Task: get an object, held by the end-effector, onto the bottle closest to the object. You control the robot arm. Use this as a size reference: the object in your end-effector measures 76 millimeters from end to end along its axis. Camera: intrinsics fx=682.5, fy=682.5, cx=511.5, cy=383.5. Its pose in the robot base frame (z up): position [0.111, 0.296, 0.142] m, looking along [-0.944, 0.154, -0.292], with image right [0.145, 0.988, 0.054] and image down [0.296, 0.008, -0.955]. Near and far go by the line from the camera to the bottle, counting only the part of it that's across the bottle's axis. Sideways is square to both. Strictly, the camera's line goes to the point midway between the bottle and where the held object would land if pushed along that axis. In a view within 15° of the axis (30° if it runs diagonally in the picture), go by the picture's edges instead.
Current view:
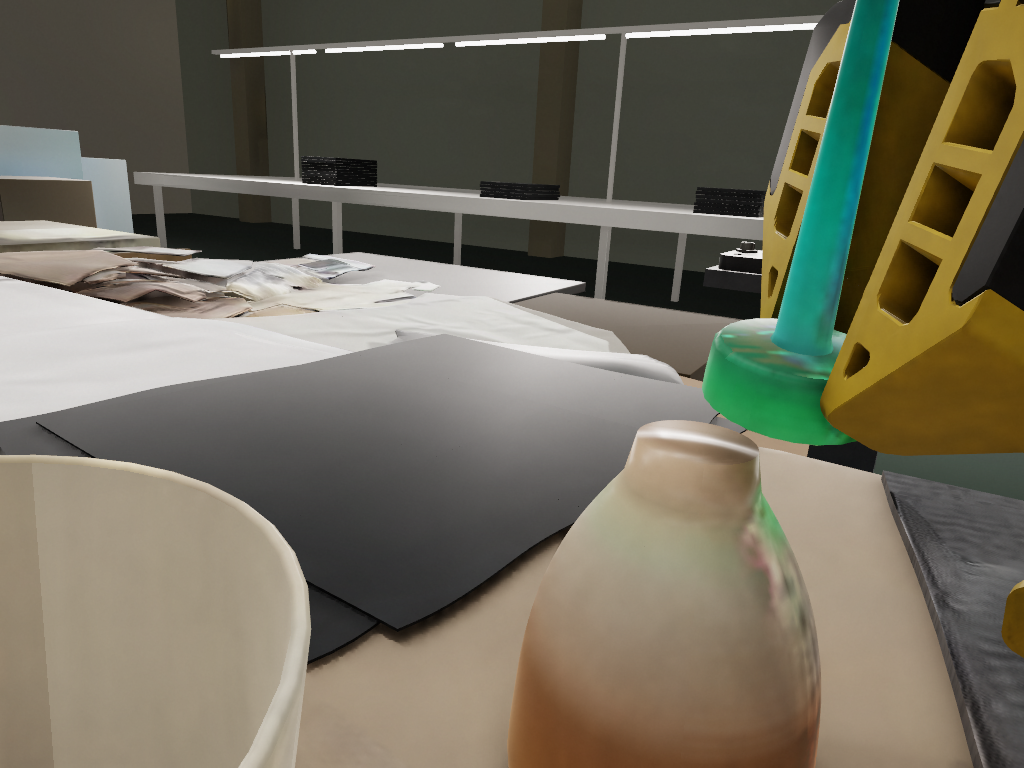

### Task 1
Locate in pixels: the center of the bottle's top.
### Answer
(696, 440)

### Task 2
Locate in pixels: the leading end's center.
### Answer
(784, 404)

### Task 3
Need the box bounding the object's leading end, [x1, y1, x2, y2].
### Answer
[700, 369, 874, 448]

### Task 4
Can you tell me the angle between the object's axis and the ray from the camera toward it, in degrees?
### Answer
65.2

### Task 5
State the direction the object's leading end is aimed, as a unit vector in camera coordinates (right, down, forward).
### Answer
[-0.06, 0.89, 0.45]

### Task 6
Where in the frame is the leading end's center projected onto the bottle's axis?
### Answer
(702, 396)

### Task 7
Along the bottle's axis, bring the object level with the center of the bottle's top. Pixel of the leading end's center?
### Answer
(776, 449)

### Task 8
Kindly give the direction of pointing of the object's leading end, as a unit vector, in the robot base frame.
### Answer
[-0.17, 0.02, -0.99]

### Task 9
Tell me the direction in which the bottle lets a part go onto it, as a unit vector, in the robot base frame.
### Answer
[0.00, 0.00, -1.00]

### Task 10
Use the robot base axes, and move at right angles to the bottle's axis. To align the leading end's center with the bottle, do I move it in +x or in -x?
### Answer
-x

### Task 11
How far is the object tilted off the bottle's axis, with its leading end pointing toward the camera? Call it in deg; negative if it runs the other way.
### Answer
-9.0

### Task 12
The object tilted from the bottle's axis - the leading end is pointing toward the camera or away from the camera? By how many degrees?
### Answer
9.0° away

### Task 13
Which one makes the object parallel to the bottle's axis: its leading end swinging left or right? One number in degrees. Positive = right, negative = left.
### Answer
3.5

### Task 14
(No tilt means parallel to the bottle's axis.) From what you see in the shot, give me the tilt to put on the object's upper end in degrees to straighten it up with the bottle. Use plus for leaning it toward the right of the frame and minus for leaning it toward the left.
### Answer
-3.5°

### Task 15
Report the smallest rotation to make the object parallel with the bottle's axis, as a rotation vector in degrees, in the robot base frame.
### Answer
[-1, -10, 0]

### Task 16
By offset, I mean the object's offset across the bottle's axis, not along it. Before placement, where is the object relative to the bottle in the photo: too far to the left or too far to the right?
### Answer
It's too far to the right.

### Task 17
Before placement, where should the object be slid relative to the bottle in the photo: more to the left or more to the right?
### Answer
It should be slid more to the left.

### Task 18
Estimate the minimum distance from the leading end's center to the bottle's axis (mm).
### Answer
16

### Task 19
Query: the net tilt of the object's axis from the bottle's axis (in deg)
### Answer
9.6
